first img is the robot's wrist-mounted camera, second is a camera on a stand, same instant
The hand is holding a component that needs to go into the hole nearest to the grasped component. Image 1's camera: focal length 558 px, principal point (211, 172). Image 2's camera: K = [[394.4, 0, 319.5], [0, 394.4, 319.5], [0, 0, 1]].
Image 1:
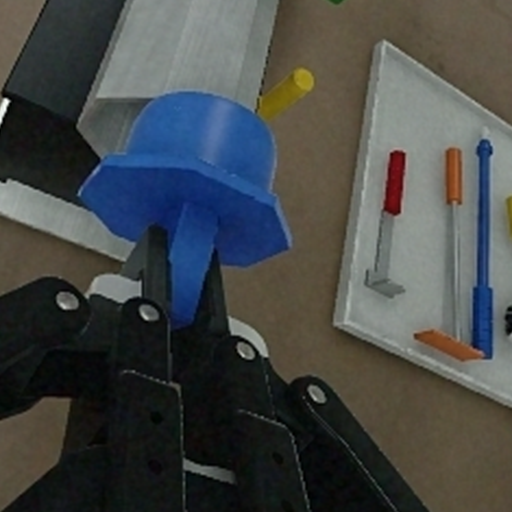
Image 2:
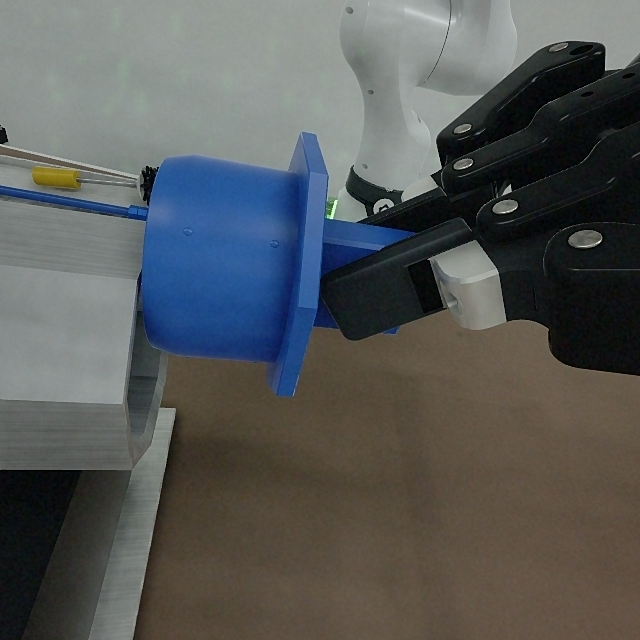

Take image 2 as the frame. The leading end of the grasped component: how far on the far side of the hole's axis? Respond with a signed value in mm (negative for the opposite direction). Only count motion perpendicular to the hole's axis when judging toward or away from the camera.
-8
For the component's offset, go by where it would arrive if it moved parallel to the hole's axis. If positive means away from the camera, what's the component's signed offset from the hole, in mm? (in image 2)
-8 mm
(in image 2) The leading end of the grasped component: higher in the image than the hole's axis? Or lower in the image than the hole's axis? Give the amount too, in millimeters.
higher, 23 mm
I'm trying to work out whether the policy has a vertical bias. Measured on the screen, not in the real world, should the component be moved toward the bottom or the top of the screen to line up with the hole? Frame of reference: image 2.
Bottom
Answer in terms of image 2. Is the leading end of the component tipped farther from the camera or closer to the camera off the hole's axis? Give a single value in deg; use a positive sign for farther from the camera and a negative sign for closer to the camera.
1
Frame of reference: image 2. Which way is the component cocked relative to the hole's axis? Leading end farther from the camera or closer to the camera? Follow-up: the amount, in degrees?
farther, 1 degree
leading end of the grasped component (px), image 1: (207, 135)
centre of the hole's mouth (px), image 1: (159, 148)
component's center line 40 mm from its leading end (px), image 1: (177, 243)
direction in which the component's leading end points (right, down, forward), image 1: [0.22, -0.84, 0.50]
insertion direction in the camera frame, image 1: [0.21, -0.85, 0.48]
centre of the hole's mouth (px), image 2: (155, 343)
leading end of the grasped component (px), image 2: (164, 255)
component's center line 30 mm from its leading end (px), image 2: (285, 270)
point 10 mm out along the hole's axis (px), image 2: (195, 346)
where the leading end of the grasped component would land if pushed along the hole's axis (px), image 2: (159, 254)
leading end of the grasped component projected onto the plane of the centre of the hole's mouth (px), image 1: (208, 132)
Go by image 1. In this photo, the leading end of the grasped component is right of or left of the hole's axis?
right
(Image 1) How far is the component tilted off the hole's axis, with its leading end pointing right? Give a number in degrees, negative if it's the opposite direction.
1
